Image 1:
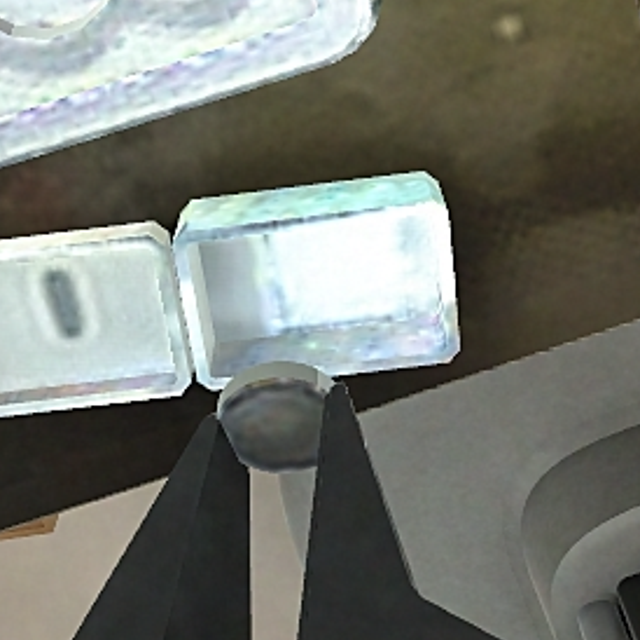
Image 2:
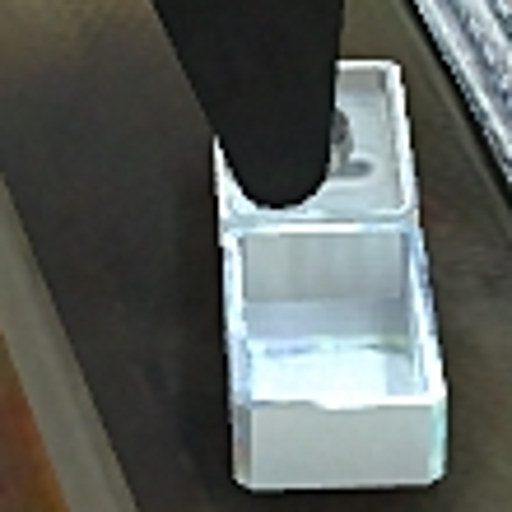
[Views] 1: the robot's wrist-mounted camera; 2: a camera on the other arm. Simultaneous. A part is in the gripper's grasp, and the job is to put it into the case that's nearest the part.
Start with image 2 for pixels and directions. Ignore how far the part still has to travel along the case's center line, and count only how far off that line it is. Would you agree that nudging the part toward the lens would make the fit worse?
No
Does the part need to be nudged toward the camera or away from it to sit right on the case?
Toward it
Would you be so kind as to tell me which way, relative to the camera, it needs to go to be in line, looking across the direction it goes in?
Toward the camera
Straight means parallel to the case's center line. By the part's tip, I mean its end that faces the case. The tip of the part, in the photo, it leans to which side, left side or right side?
right
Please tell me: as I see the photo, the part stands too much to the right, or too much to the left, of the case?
Too much to the left
